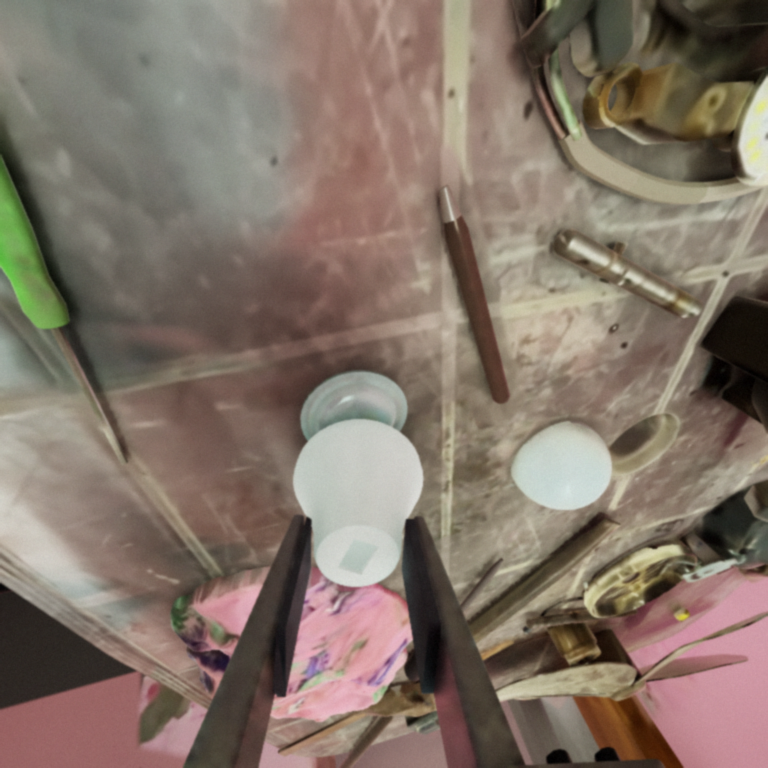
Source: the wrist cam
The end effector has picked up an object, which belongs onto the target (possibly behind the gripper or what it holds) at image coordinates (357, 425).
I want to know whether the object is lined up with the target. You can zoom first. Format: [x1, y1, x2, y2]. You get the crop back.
[230, 350, 510, 630]
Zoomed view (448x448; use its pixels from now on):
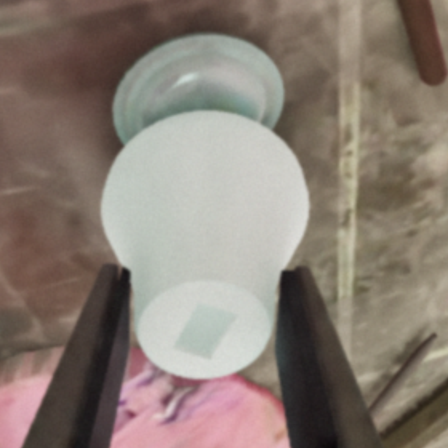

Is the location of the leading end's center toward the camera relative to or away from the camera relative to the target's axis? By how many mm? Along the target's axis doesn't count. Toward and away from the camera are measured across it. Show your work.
Leading end at x=206, y=196, target at x=204, y=120
Gap along the axis ≈ 8.8 mm
Pushed straight on, it lands at x=201, y=174
Its miss has a component of 51.6 px away from the camera
Scale that way ≈ 2.47 px/mm
Offset = 51.6 / 2.47 = 20.9 mm
=> 20.9 mm away

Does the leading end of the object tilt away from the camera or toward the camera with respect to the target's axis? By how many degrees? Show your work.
If it were straight, the object would be seen about 48° from end-on
It's seen about 36° from end-on
Its rear end leans 48 - 36 = 12° toward the camera, so its leading end points away from the camera
=> 12° away

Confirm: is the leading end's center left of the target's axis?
Yes

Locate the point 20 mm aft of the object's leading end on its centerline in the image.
x=206, y=243

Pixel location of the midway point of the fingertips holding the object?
x=205, y=309
